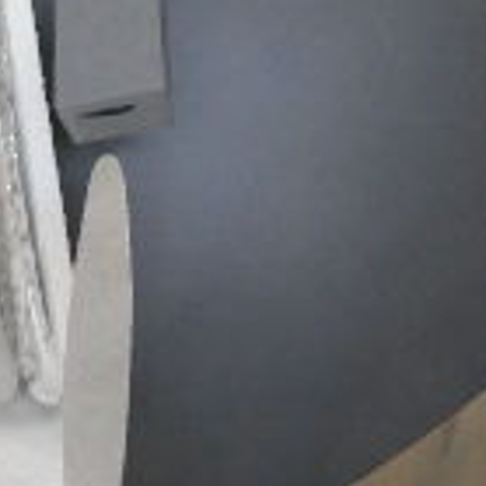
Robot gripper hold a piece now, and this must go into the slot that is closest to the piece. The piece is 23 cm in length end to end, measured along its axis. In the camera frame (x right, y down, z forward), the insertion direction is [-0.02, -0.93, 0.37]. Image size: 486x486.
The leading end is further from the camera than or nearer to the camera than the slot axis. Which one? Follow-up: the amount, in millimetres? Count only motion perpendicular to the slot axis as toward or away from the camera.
nearer, 5.6 mm
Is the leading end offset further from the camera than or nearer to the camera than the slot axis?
nearer
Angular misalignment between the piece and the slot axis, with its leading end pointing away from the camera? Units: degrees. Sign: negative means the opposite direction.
0
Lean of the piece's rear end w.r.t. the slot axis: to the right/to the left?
left
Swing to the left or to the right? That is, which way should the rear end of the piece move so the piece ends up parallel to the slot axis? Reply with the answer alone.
right
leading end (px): (107, 155)
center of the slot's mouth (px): (105, 112)
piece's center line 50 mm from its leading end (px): (101, 316)
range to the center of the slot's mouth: 21.3 cm
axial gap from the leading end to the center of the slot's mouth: 18.8 mm
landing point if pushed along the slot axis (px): (105, 102)
